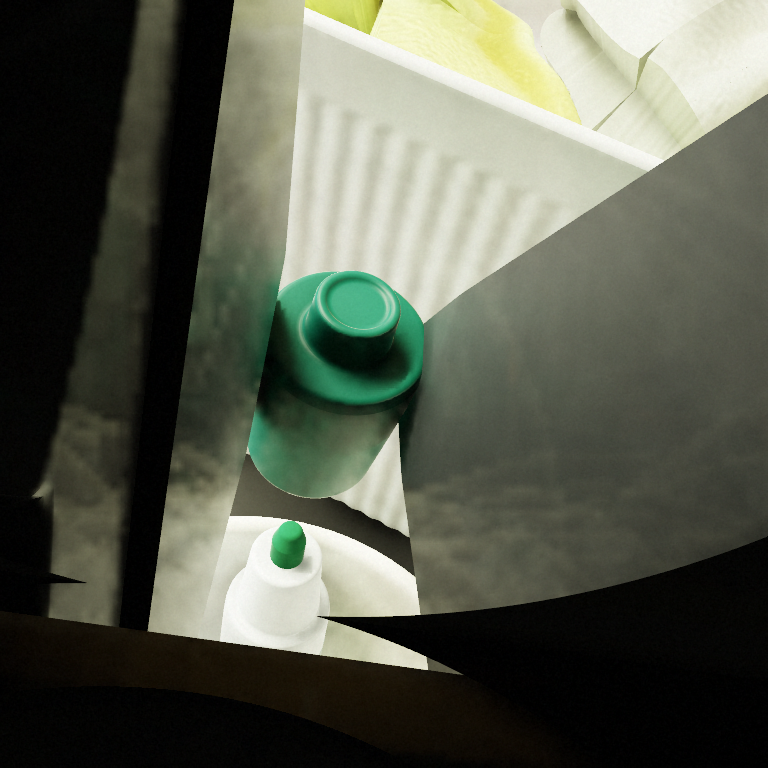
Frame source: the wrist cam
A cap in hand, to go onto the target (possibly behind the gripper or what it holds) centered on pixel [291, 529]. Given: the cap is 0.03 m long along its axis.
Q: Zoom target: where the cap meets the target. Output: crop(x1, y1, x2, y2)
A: crop(150, 260, 480, 590)
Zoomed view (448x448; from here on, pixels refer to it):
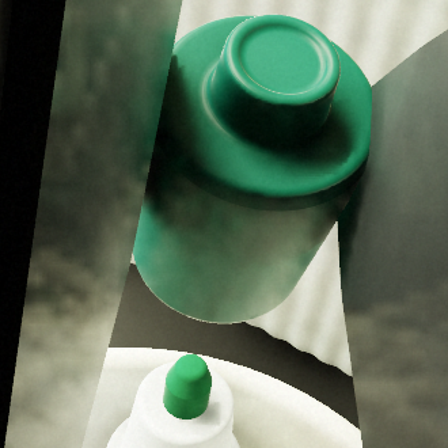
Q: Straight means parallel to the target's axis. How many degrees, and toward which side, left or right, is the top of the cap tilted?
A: 3 degrees, right
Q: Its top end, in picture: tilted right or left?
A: right
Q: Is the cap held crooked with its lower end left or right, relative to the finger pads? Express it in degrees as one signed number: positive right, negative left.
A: 0
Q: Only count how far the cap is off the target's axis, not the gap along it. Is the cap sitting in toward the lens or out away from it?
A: out
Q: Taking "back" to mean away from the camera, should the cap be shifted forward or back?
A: forward
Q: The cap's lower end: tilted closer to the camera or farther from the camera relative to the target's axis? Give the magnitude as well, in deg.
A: farther, 1°
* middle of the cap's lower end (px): x=218, y=249
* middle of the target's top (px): x=191, y=366
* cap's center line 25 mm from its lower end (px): x=267, y=90
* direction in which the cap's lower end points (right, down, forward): [-0.22, 0.57, 0.79]
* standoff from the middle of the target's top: 20 mm
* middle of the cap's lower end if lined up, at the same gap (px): x=210, y=272
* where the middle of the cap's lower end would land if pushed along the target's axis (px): x=198, y=344
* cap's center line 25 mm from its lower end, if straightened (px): x=252, y=84
